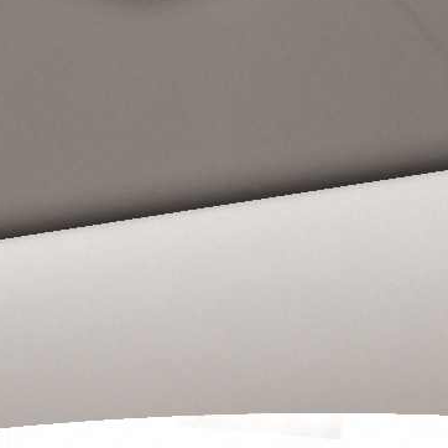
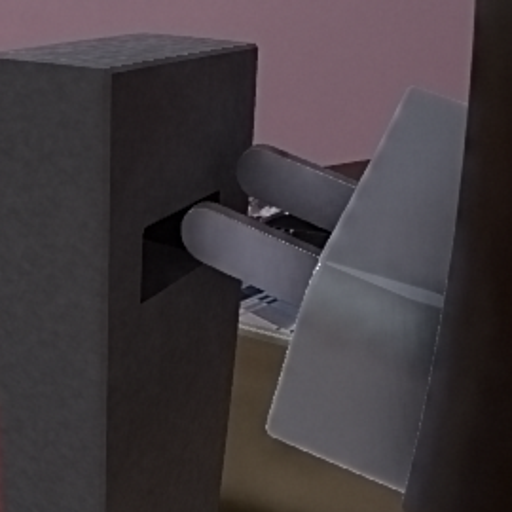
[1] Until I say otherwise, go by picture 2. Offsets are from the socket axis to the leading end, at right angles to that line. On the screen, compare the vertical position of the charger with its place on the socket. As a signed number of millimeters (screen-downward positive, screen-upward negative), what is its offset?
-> -5.8 mm
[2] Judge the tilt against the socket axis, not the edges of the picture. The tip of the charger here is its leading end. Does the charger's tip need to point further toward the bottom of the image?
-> Yes
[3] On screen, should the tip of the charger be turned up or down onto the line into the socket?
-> down
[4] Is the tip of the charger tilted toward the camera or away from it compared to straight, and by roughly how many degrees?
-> Toward the camera, 10°
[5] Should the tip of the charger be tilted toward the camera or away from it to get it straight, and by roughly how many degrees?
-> Away from the camera, 10°
